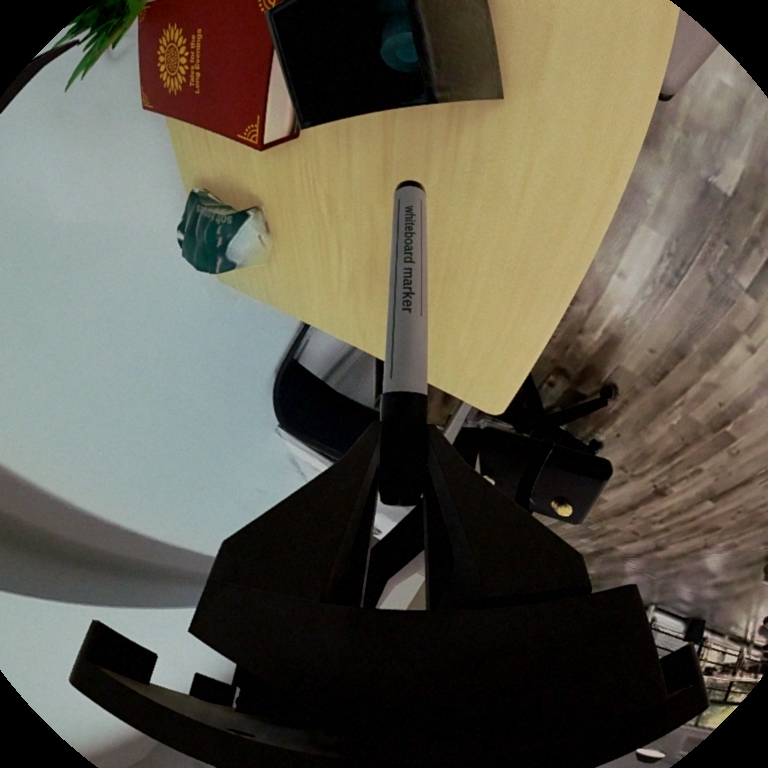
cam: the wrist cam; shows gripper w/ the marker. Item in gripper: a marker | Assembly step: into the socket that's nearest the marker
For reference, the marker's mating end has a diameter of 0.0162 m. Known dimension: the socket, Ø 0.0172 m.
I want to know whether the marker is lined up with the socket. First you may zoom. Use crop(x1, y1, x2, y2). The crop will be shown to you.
crop(230, 0, 580, 350)
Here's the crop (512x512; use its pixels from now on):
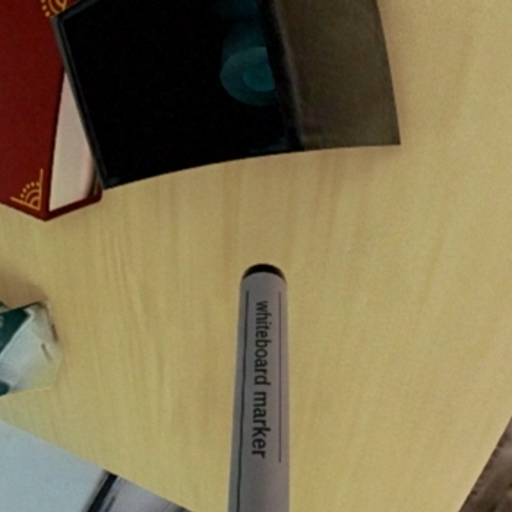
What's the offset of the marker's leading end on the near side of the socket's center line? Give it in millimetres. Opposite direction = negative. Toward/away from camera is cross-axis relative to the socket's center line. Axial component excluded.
-3.7
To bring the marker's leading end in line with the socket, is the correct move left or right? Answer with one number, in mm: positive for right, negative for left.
0.0
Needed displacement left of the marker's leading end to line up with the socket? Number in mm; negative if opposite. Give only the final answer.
0.0
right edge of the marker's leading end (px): [285, 277]
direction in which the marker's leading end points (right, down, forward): [0.05, -0.97, 0.23]
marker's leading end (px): [263, 276]
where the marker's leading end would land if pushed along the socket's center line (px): [262, 83]
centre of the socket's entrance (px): [262, 77]
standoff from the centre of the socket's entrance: 121.7 mm
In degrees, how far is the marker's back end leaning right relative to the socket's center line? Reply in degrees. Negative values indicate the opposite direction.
0
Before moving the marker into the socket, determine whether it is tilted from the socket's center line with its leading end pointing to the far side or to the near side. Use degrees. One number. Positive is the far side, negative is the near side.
14
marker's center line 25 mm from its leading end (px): [263, 329]
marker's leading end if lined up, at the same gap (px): [263, 271]
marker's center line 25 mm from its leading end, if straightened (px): [263, 339]
